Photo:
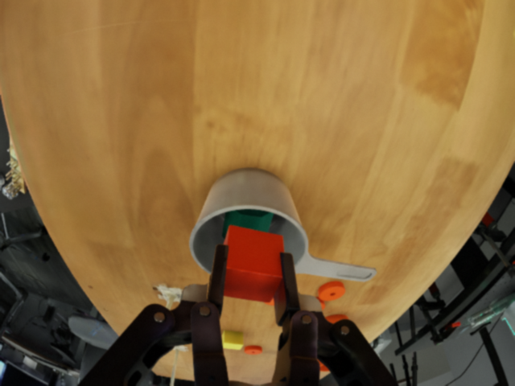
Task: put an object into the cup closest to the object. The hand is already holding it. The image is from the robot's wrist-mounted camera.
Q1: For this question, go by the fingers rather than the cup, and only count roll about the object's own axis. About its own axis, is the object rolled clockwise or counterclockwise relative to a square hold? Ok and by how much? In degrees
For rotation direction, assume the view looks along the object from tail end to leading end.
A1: 5° clockwise
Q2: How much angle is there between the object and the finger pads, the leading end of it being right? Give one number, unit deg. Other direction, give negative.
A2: 0
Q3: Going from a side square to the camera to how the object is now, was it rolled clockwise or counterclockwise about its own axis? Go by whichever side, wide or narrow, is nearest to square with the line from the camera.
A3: clockwise
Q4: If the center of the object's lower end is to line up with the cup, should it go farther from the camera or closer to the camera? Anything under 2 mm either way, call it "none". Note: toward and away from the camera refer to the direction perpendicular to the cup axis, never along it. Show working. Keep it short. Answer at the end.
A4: Leading end at (250, 244), cup at (248, 252)
Gap along the axis ≈ 10.9 mm
Pushed straight in, it lands at (250, 232)
Its miss has a component of 19.6 px closer to the camera
Scale that way ≈ 0.97 px/mm
Offset = 19.6 / 0.97 = 20.2 mm
=> farther
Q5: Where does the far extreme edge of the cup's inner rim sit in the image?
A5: (248, 283)
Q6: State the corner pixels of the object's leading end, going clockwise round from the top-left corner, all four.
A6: (229, 223), (283, 234), (269, 262), (220, 253)
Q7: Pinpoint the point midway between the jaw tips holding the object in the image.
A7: (251, 259)
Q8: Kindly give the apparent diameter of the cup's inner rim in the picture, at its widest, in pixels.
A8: 112
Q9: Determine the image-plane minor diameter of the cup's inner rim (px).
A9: 73
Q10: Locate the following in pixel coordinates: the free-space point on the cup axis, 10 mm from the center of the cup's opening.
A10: (248, 263)
